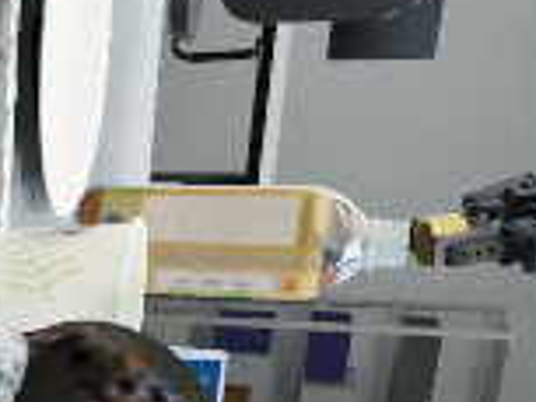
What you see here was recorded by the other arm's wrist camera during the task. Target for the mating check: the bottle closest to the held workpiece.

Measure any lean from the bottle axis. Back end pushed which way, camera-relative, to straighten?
Toward the camera.
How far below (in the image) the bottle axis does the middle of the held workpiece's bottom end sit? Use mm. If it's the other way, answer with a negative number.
-1
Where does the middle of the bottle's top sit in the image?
[406, 244]
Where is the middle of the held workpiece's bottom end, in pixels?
[424, 243]
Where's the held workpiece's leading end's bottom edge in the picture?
[425, 268]
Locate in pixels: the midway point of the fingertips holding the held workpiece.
[430, 243]
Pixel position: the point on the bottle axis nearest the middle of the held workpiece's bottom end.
[424, 245]
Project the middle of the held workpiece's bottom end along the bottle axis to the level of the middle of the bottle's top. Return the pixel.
[406, 243]
